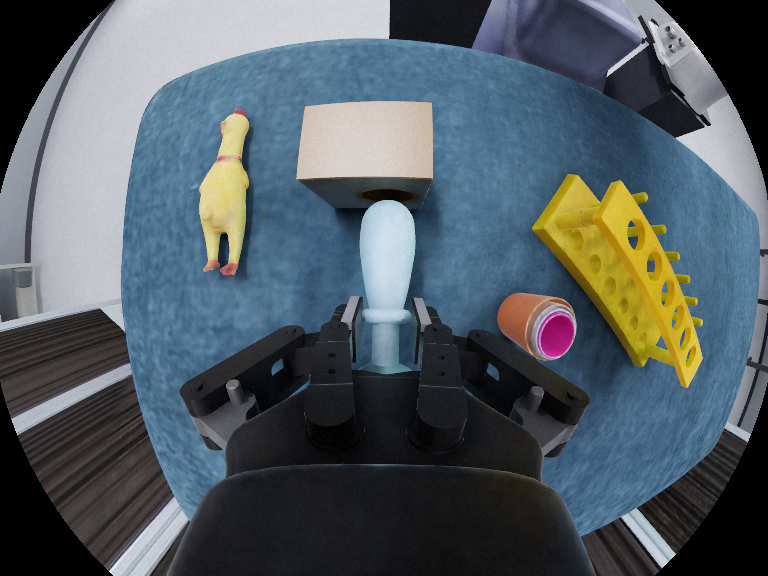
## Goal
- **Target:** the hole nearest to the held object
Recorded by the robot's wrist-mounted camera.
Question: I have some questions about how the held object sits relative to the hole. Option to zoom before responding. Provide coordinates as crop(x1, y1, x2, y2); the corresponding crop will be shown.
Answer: crop(250, 110, 530, 390)
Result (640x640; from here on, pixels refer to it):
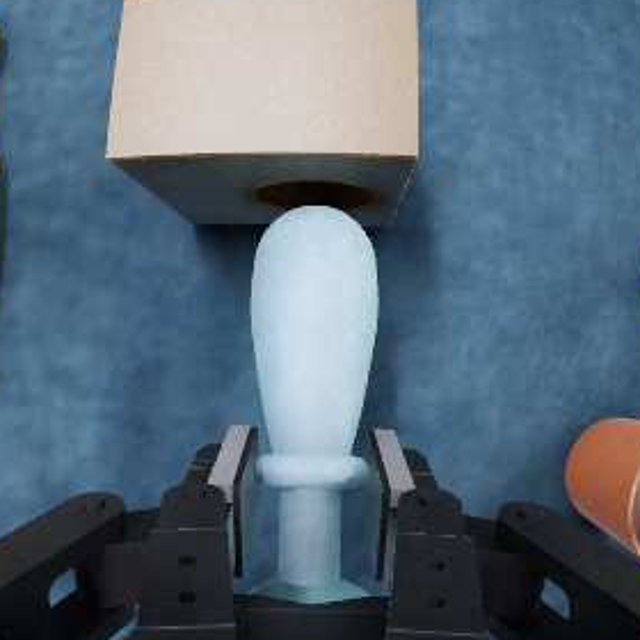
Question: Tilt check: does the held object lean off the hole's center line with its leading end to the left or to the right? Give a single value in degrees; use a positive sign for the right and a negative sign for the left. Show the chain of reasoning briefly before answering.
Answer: Leading end at (316, 210)
50 mm back along its center line: (312, 402)
If it were straight, that would be at (310, 403)
The difference has a component of 2.4 px to the right
At about 4.0 px/mm, that's 2.4 / 4.0 = 0.6 mm
Its rear end leans asin(0.6 / 50) = 1° that way, so its leading end points to the left
Final answer: -1
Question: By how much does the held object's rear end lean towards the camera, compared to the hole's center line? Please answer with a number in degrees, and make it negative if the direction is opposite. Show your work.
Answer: If it were straight, the held object would be seen about 78° from end-on
It's seen about 66° from end-on
Its rear end leans 78 - 66 = 12° nearer to the camera, so its leading end points further from the camera
Final answer: 12
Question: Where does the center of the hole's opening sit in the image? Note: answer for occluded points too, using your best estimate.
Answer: (315, 196)
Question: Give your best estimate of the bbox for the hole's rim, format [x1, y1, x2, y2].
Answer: [253, 181, 376, 209]
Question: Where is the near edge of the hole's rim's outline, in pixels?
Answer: (315, 181)
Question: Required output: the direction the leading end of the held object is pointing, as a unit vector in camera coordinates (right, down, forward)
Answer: [0.02, -0.99, 0.11]
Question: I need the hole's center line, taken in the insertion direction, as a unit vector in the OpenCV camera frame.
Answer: [0.03, -0.99, -0.10]
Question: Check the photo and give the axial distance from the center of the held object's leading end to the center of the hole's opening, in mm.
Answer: 6.7
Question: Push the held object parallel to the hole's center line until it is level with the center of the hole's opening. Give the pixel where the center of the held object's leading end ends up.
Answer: (316, 186)
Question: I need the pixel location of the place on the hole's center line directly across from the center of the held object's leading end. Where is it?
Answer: (314, 219)
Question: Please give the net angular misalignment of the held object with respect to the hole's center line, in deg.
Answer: 12
